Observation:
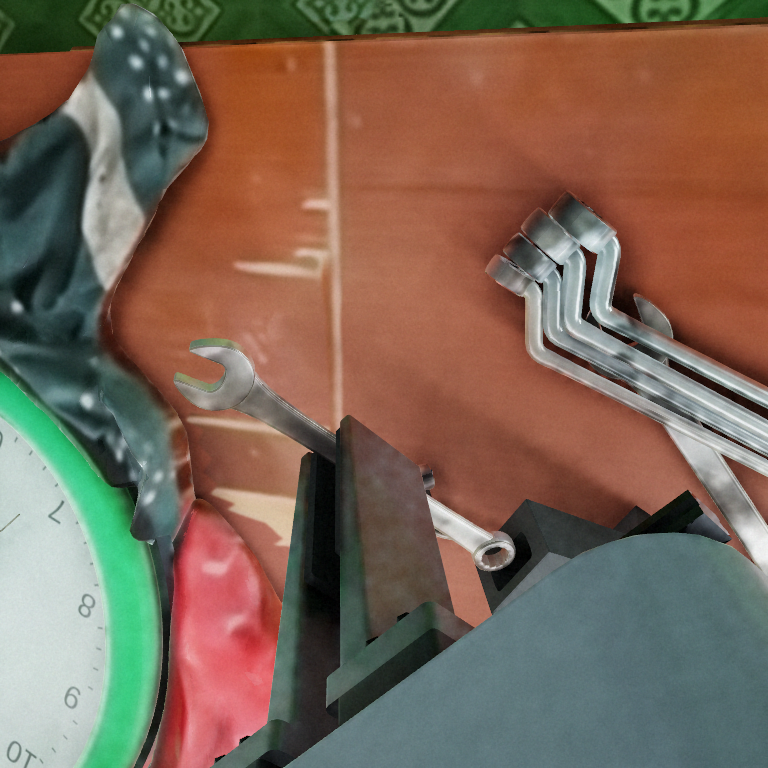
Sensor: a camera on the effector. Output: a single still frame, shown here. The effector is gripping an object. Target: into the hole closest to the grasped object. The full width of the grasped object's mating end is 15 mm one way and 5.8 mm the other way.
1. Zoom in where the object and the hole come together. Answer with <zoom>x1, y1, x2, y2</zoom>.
<zoom>410, 480, 600, 670</zoom>
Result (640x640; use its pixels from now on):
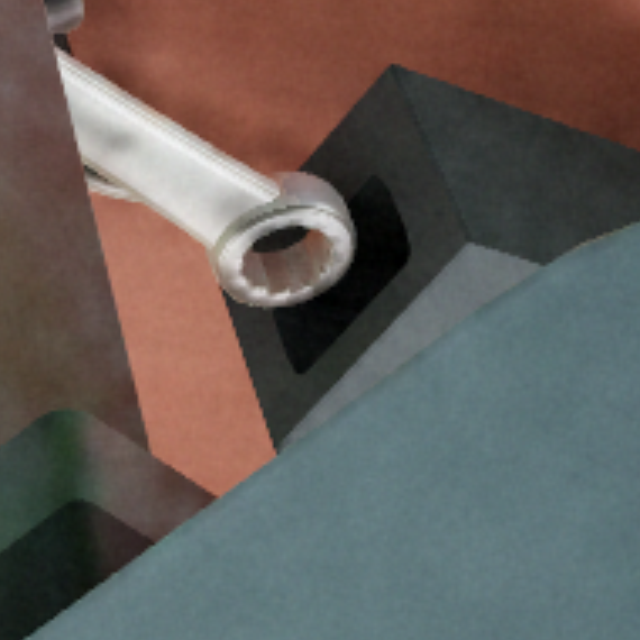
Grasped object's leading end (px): [327, 269]
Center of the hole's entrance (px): [337, 275]
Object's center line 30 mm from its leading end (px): [129, 145]
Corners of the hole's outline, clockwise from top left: [379, 167], [416, 253], [296, 383], [265, 295]
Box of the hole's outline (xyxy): [265, 167, 416, 383]
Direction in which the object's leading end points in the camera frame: [0.72, 0.52, 0.46]
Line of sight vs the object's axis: 47 deg
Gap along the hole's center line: 1.5 mm
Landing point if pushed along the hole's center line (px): [338, 272]
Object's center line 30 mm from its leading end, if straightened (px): [88, 197]

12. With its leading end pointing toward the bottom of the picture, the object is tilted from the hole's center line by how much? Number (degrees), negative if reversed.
11

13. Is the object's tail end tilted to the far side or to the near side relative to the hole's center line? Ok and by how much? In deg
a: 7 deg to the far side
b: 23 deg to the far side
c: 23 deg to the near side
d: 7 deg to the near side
d

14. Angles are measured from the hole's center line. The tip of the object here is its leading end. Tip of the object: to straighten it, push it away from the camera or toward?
Toward
